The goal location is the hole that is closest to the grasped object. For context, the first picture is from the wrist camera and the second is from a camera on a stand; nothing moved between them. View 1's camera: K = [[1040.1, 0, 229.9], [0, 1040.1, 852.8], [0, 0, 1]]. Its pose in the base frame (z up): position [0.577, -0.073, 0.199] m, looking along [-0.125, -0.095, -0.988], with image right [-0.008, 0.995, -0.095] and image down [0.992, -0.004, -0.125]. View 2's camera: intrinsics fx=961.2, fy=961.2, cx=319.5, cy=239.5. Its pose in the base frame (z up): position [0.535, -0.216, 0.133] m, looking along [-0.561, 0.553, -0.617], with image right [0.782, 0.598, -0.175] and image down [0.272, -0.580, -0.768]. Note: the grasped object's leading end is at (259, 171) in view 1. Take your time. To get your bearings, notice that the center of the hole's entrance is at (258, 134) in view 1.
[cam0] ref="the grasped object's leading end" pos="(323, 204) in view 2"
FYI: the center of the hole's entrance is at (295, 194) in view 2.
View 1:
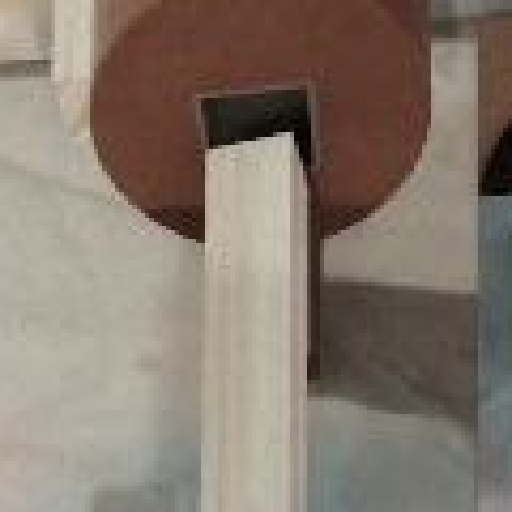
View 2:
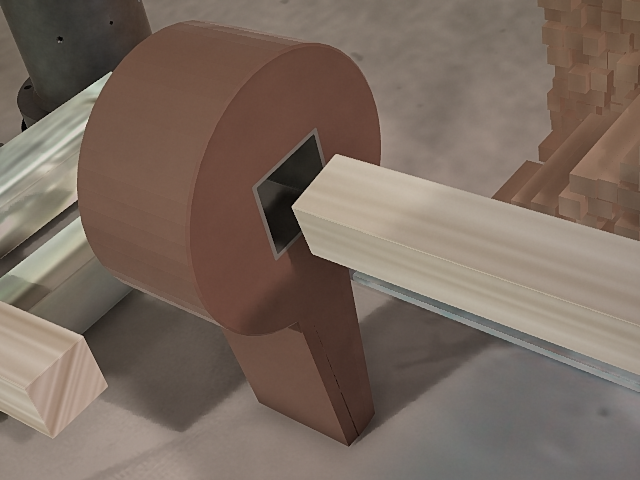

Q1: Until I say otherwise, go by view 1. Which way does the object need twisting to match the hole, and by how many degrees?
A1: Clockwise, 7°

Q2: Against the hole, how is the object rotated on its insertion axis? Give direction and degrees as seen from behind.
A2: Anticlockwise 7°
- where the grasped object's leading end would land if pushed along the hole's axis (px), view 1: (259, 135)
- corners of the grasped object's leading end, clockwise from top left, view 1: (206, 149), (292, 131), (309, 191), (228, 207)
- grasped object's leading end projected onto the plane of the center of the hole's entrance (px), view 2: (296, 195)
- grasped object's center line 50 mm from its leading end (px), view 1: (256, 395)
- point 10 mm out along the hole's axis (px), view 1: (258, 177)
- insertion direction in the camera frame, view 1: [0.01, -0.99, 0.12]
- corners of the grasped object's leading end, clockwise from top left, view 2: (335, 152), (353, 201), (311, 254), (290, 206)
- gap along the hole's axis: 8 mm

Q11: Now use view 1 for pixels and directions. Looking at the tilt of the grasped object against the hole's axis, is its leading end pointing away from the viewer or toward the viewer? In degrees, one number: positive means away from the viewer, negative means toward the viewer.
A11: 0
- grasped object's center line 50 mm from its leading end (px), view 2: (515, 267)
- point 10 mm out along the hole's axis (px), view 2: (329, 205)

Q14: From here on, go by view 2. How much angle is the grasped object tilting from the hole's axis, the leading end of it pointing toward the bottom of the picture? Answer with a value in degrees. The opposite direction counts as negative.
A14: 0
